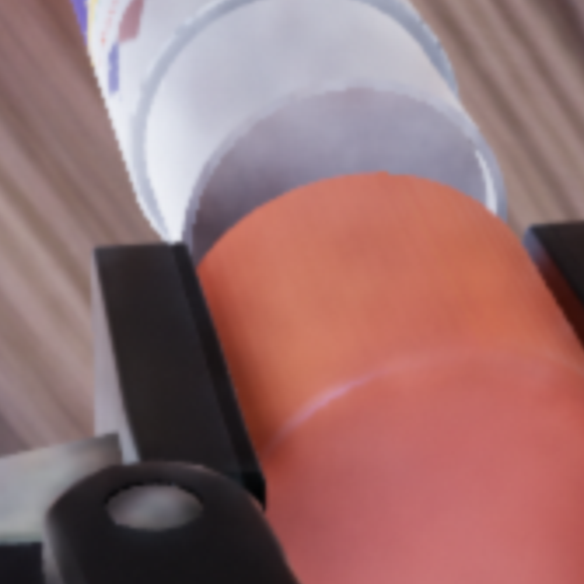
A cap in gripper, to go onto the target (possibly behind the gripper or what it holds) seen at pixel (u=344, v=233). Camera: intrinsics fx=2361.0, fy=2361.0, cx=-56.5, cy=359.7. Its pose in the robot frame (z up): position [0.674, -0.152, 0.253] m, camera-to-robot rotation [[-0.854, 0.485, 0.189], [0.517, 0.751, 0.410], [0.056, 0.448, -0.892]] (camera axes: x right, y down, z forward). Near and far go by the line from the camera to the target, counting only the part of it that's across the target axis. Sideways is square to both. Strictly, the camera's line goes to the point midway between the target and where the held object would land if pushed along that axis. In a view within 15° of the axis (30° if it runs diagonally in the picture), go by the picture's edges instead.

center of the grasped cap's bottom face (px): (355, 343)
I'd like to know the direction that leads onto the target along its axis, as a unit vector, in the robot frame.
[0.00, 0.00, -1.00]
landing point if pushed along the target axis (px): (337, 306)
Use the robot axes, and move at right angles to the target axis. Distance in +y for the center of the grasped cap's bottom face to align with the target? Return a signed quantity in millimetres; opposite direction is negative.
-5.0
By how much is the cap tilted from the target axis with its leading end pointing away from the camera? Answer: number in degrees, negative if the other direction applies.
-2.0
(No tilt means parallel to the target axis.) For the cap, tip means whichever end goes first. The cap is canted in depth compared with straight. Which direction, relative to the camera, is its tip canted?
Toward the camera
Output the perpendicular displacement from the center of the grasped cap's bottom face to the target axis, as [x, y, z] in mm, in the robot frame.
[-3.1, -5.0, 0.0]
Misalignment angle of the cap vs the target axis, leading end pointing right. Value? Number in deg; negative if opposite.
1.1
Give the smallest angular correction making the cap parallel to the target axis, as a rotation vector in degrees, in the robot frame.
[2, -1, 0]
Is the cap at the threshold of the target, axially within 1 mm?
no
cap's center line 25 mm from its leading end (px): (439, 536)
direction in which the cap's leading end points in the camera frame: [-0.06, -0.48, 0.87]
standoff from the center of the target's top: 6.2 mm
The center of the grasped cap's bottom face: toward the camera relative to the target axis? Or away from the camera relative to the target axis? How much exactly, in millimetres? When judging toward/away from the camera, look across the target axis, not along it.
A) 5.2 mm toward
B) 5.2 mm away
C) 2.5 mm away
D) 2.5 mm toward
B
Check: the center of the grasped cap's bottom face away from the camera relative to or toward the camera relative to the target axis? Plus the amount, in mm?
away, 5.2 mm
